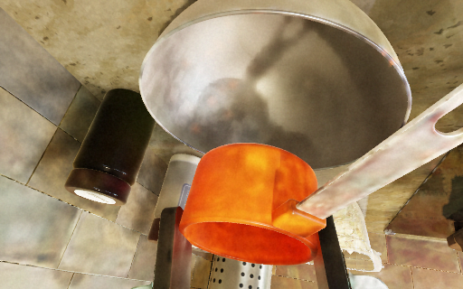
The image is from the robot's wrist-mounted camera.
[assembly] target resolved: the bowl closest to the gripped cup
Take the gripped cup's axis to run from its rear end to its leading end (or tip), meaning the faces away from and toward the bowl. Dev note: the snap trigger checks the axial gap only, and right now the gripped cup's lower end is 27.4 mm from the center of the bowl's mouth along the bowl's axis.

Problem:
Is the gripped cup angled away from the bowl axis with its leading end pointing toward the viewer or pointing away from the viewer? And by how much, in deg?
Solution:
7° away
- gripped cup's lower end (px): (256, 173)
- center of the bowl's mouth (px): (263, 121)
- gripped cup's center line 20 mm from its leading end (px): (250, 216)
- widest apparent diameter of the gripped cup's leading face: 115 px
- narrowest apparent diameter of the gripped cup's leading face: 56 px
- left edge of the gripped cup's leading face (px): (201, 165)
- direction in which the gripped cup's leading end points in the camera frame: [0.18, -0.81, 0.56]
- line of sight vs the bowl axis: 58°
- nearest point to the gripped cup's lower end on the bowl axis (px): (256, 173)
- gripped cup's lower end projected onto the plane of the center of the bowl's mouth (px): (263, 121)
